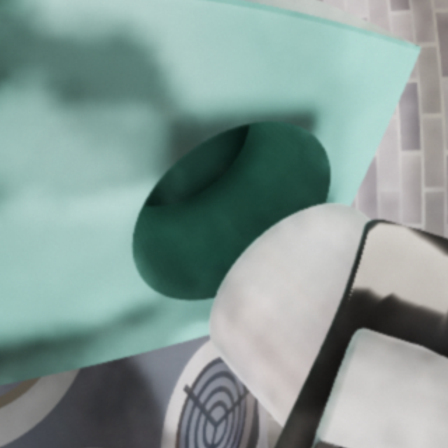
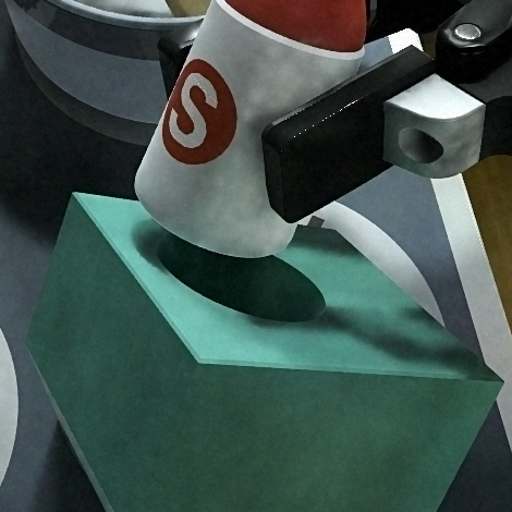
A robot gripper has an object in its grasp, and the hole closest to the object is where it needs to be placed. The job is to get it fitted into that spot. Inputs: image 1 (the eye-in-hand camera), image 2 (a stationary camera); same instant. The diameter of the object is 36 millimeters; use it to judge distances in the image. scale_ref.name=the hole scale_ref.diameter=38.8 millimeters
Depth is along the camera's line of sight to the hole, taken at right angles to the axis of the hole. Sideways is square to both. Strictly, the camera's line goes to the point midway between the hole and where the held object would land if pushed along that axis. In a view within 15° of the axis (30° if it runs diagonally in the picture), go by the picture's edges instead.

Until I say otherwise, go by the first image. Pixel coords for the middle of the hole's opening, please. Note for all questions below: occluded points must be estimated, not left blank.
(240, 222)
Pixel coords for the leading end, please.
(290, 283)
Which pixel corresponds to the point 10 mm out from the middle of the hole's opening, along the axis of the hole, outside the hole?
(270, 261)
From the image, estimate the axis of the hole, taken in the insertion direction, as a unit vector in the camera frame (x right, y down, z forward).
[-0.52, -0.61, 0.60]
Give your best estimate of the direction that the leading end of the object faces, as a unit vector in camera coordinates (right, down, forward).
[-0.58, -0.52, 0.63]
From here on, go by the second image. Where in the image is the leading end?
(210, 214)
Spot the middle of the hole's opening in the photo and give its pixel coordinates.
(241, 274)
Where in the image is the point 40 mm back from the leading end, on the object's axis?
(280, 45)
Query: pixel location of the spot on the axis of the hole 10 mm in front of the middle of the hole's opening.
(257, 233)
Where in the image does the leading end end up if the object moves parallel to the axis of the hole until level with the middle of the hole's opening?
(196, 252)
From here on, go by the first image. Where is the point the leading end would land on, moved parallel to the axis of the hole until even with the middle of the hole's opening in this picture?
(263, 249)
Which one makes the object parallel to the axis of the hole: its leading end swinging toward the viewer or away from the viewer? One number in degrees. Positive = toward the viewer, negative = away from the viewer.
3.2
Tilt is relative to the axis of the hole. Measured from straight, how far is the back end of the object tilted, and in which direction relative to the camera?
3.2°, toward the camera
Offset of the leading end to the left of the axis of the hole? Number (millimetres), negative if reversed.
-0.3
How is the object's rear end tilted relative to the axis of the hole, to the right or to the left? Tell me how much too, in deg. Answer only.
Right, 5.7 degrees
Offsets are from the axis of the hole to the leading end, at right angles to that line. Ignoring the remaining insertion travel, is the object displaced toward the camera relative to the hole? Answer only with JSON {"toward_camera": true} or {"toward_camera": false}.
{"toward_camera": false}
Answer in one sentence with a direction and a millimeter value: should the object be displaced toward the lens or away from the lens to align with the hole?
It should be displaced 11.0 mm toward the lens.
